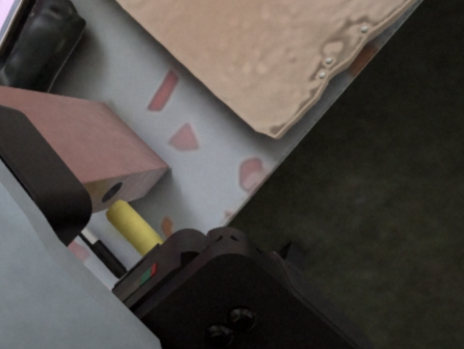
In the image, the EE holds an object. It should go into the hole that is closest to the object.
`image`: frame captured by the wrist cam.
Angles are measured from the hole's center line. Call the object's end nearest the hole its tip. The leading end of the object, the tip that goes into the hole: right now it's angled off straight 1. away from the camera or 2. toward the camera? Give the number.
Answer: 2

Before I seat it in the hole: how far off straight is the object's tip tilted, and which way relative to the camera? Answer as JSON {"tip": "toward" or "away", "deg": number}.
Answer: {"tip": "toward", "deg": 5}

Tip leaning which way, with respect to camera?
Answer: Toward the camera.

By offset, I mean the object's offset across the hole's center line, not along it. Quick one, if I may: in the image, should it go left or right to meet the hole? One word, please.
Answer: right

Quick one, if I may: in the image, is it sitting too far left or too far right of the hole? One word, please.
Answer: left
